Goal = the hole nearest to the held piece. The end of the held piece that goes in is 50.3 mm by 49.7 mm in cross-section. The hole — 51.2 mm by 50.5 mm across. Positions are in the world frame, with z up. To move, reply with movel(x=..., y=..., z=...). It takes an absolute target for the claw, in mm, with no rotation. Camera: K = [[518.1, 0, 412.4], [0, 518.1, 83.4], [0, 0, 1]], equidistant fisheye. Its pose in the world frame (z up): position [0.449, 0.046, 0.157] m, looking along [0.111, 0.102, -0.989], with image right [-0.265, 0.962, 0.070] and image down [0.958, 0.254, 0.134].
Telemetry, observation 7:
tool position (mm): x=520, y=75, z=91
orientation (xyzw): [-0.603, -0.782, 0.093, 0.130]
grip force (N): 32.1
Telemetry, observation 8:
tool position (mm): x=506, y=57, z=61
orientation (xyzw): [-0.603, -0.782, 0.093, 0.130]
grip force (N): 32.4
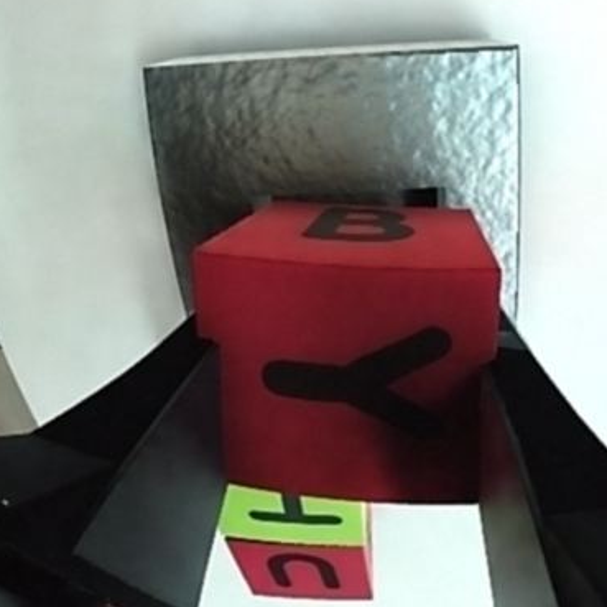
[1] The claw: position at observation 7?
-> x=520, y=75, z=91
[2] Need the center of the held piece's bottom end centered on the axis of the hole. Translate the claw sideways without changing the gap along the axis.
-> movel(x=506, y=53, z=61)
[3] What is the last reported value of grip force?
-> 32.4 N
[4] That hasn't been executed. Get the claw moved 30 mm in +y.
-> movel(x=506, y=87, z=61)
